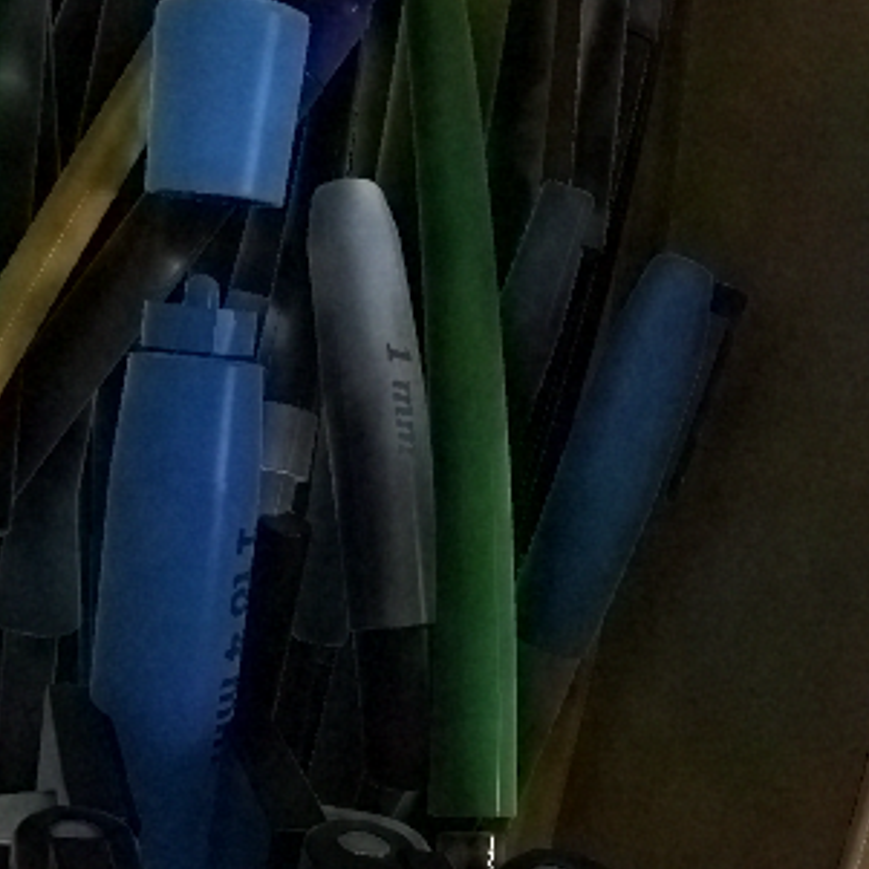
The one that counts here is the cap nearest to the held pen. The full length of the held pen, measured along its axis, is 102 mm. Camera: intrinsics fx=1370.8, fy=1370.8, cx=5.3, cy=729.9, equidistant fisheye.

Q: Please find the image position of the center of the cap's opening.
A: [214, 198]
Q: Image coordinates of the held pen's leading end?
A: [203, 274]
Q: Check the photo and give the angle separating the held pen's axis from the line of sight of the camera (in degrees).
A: 88.7°
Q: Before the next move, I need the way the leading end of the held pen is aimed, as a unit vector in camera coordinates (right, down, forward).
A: [0.07, -0.95, -0.32]
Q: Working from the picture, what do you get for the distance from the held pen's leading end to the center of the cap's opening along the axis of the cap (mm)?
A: 9.0 mm
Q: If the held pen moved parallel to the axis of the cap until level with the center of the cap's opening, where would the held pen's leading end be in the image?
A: [211, 196]
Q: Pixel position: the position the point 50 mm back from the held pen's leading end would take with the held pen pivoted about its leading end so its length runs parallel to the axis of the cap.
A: [154, 692]
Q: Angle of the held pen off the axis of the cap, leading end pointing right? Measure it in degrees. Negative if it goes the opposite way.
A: -1.2
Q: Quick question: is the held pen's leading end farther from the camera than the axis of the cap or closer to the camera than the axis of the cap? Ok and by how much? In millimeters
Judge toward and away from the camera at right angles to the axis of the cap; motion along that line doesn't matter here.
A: Unclear from this view: probably between 5.0 mm closer and 16.0 mm farther. I'd look again from closer, or from another side.
